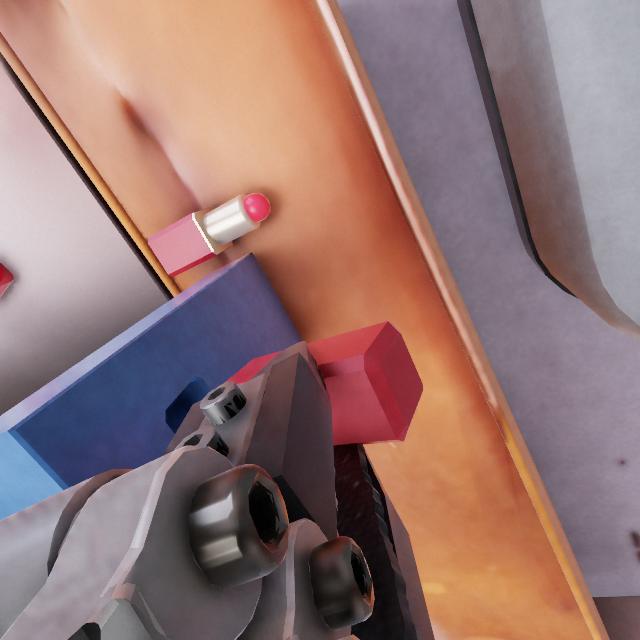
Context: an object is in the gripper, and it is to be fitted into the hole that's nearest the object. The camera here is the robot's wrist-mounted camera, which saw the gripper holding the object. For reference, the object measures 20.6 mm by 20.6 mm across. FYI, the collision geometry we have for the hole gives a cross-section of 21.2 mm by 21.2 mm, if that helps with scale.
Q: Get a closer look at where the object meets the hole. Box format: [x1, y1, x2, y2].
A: [80, 240, 420, 580]
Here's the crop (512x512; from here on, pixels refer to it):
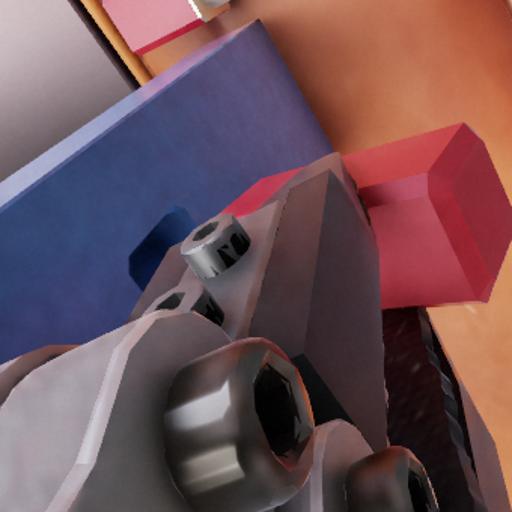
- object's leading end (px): (261, 246)
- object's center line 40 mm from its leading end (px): (448, 212)
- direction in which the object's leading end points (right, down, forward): [-0.79, 0.25, 0.56]
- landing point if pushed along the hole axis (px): (180, 272)

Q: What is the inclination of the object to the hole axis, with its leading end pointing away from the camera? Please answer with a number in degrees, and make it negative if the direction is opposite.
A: 12

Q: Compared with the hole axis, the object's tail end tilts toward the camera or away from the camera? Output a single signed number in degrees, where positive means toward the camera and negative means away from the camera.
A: 12

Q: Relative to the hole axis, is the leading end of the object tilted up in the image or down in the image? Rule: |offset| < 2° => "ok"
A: up

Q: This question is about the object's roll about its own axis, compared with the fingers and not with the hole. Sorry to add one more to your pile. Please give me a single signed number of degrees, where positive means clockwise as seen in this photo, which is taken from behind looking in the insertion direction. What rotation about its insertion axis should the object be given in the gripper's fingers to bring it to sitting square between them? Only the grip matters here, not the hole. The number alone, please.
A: -7

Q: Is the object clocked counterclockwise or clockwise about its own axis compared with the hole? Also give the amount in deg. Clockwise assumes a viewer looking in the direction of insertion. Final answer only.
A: clockwise, 7°

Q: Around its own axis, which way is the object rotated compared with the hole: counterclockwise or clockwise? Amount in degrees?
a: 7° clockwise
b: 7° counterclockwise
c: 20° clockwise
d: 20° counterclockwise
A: a
